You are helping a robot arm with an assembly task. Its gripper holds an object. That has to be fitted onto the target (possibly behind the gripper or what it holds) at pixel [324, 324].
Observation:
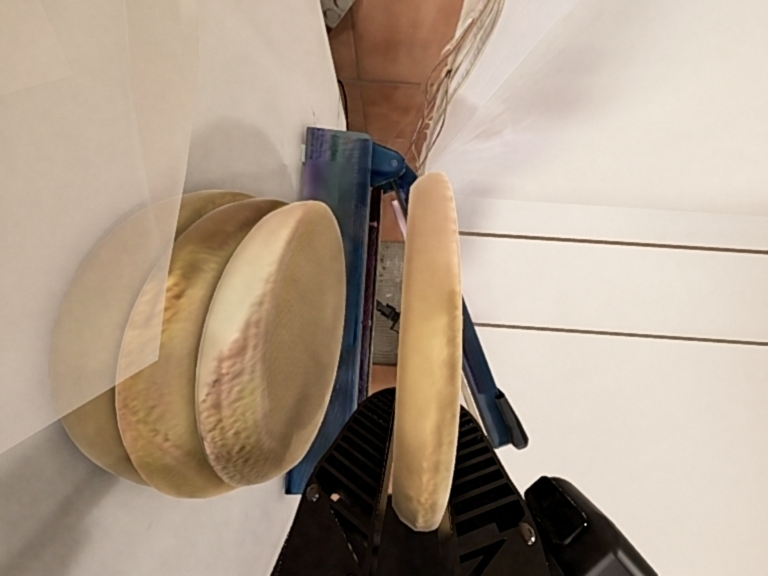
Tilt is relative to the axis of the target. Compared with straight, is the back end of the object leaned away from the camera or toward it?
Toward the camera
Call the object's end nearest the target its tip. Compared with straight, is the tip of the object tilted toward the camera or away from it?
The tip is tilted 6° away from the camera.
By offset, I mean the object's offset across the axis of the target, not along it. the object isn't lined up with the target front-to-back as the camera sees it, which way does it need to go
back, away from the camera
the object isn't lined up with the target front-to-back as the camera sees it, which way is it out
forward, toward the camera
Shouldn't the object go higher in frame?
No
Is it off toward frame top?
Yes
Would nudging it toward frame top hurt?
Yes
